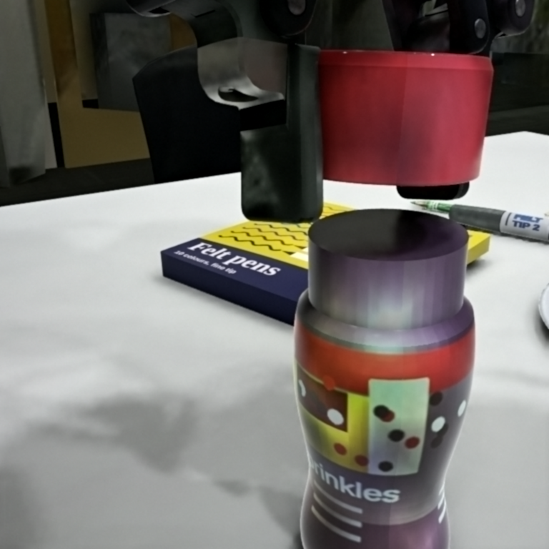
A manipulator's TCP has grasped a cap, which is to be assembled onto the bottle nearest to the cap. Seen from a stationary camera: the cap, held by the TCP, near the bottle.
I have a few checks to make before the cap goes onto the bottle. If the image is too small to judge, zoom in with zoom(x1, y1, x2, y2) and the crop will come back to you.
zoom(190, 0, 530, 340)
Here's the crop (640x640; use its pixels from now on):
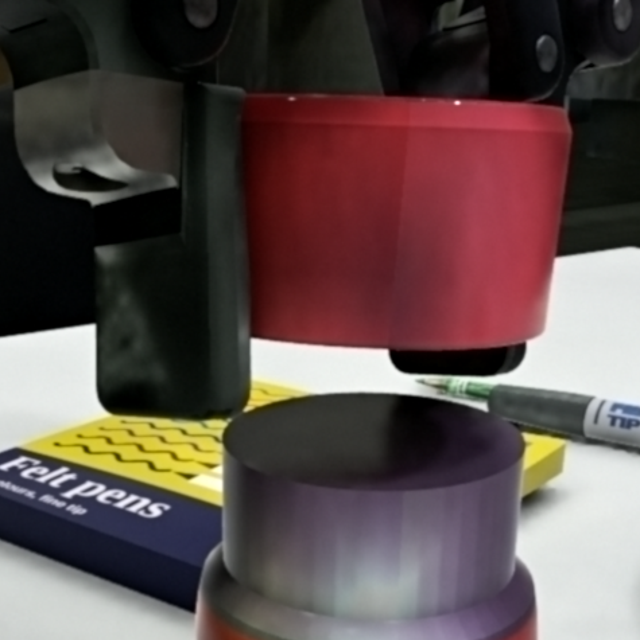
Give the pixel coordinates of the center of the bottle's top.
[371, 434]
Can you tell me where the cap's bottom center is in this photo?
[349, 317]
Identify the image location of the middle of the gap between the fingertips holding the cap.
[326, 405]
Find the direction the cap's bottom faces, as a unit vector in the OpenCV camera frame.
[-0.03, 0.95, 0.30]
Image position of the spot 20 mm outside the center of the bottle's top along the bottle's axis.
[378, 292]
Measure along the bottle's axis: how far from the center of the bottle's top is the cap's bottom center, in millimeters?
16.7 mm
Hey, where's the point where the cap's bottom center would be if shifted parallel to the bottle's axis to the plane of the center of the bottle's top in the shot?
[344, 435]
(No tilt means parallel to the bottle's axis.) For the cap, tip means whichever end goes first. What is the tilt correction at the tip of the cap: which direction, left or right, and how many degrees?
Right, 2°
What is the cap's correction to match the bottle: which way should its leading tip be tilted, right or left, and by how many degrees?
Right, 2 degrees
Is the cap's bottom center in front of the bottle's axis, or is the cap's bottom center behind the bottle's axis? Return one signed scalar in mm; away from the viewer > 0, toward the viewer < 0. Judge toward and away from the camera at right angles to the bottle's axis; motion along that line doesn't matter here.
-1.0
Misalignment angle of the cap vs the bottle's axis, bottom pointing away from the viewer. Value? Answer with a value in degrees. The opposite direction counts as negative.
-5
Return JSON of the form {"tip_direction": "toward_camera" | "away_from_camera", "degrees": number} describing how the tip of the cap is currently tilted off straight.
{"tip_direction": "toward_camera", "degrees": 5}
